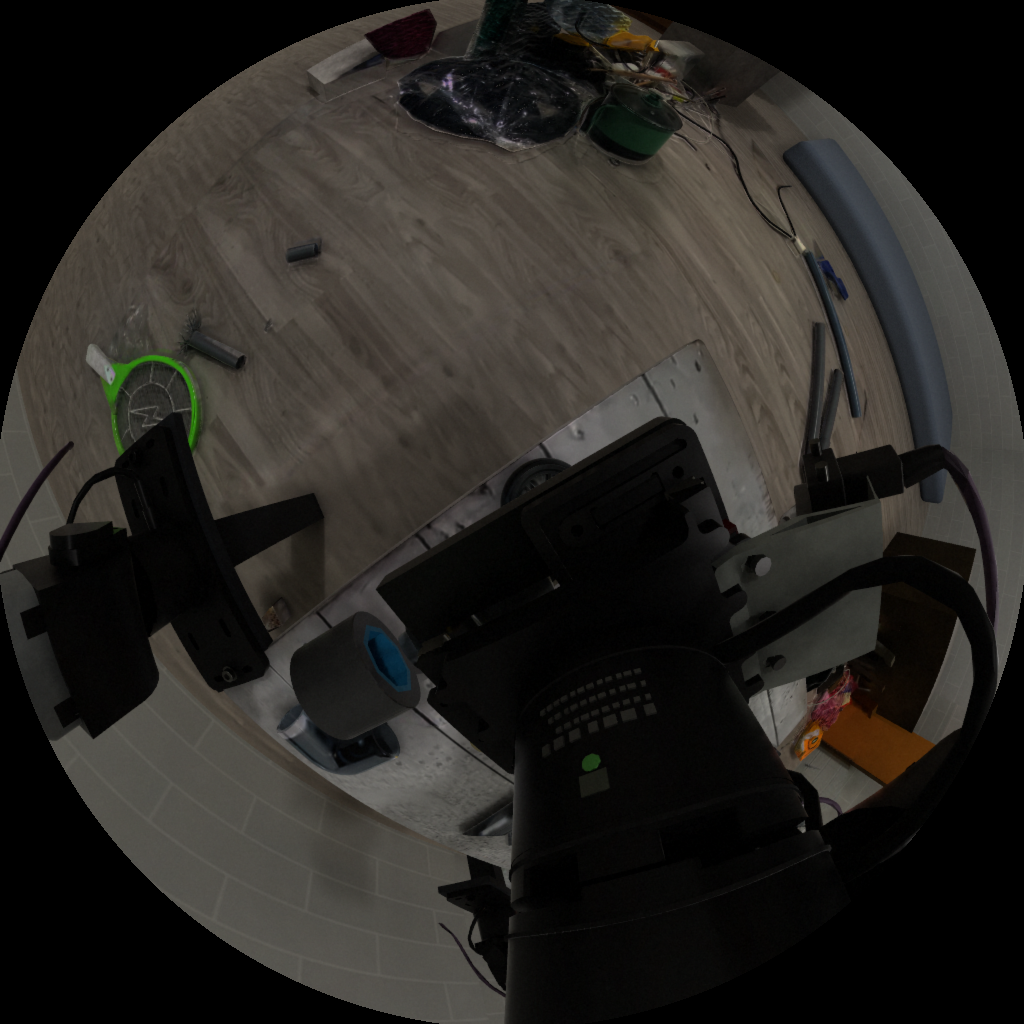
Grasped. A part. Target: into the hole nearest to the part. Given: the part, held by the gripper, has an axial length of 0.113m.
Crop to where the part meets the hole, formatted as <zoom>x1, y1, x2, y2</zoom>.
<zoom>320, 590, 450, 720</zoom>
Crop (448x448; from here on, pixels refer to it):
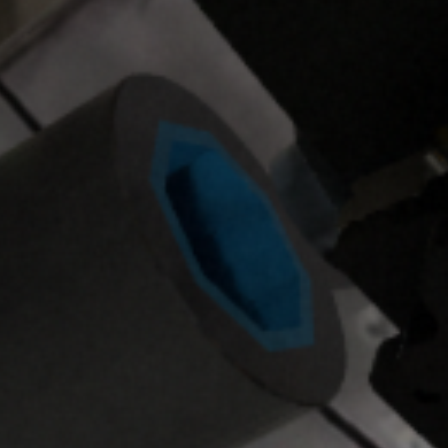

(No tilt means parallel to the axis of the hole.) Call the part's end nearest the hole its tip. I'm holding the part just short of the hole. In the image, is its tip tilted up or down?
Down

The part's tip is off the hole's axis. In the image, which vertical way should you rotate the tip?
Up

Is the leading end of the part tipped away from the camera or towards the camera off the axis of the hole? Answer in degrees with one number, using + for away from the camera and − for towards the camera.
-2.0
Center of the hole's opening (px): (236, 235)
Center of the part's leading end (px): (315, 216)
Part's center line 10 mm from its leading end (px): (369, 178)
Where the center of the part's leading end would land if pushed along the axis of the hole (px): (248, 254)
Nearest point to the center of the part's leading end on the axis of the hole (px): (303, 196)
